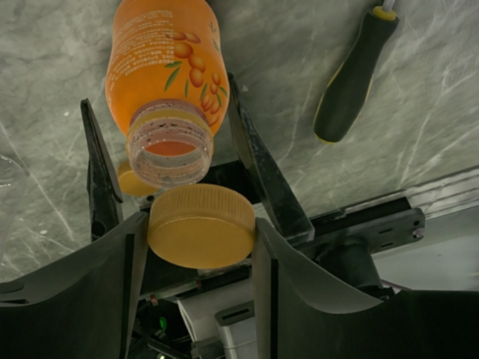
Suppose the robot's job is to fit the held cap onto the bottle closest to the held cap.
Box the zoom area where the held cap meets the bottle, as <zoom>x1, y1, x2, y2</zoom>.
<zoom>80, 70, 280, 270</zoom>
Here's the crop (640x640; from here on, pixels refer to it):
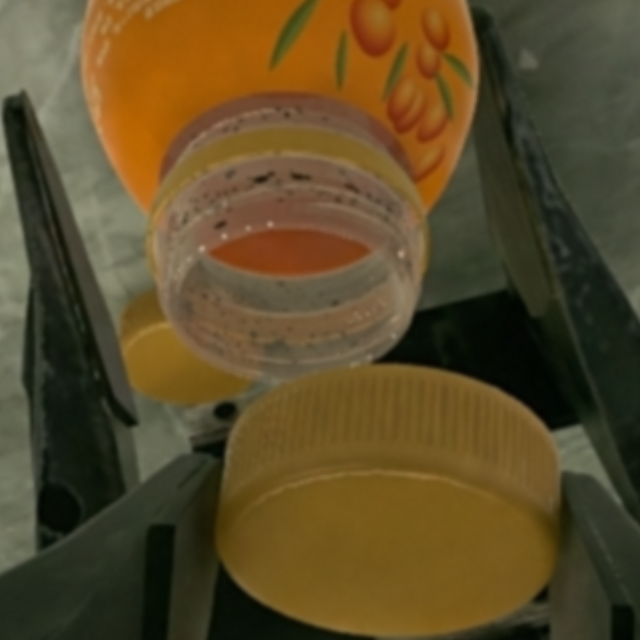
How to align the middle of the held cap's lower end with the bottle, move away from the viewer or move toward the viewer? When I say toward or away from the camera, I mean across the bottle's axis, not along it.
away
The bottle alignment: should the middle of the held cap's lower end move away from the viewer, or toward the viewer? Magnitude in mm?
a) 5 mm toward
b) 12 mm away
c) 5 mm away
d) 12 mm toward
c
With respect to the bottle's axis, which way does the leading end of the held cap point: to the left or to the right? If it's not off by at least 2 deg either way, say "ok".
right
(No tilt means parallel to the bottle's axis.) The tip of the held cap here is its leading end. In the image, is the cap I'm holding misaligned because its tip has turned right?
Yes
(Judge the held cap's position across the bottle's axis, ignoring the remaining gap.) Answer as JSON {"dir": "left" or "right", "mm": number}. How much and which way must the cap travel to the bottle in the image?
{"dir": "left", "mm": 12}
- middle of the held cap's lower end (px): [395, 469]
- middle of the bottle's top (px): [292, 308]
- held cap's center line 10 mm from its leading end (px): [389, 539]
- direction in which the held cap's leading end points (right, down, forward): [0.00, -0.76, 0.65]
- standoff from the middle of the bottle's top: 31 mm
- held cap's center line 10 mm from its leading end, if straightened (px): [401, 540]
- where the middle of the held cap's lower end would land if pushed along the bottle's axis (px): [377, 280]
